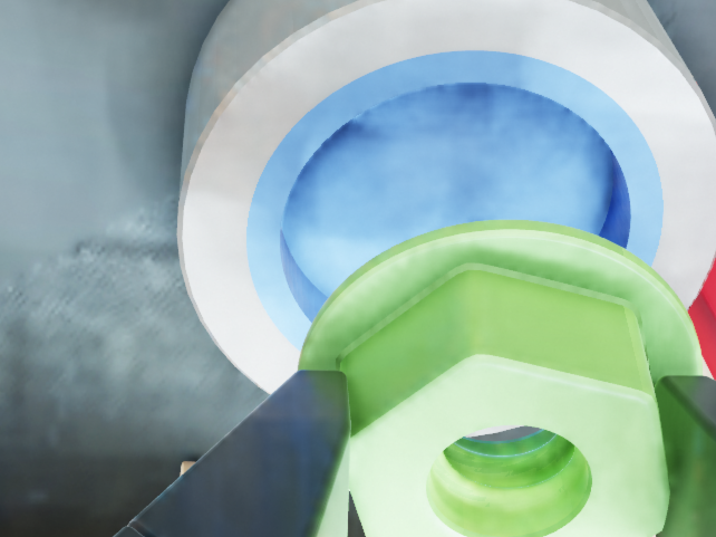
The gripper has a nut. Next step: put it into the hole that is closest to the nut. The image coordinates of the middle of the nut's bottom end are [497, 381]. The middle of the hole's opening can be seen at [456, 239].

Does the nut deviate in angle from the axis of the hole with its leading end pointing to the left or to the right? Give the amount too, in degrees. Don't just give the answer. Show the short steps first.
Leading end at [497, 381]
10 mm back along its center line: [506, 464]
If it were straight, that would be at [517, 463]
The difference has a component of 10.6 px to the left
At about 12.53 px/mm, that's 10.6 / 12.53 = 0.8 mm
Its tail end leans asin(0.8 / 10) = 5° that way, so its leading end points to the right
So: 5° right
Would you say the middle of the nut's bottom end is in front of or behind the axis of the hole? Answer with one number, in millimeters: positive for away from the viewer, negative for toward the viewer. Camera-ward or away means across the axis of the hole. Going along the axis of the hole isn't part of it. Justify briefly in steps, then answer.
Leading end at [497, 381], hole at [456, 239]
Gap along the axis ≈ 23.9 mm
Pushed straight in, it lands at [459, 225]
Its miss has a component of 12.7 px toward the viewer
Scale that way ≈ 8.01 px/mm
Offset = 12.7 / 8.01 = 1.6 mm
So: -1.6
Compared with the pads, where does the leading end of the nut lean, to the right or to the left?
Right
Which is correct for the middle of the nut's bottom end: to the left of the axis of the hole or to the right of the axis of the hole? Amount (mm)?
0.6 mm right
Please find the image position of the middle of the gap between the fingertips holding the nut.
[471, 434]
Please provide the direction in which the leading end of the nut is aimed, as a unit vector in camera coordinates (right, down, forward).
[0.00, -0.56, 0.83]
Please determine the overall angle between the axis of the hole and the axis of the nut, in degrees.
5
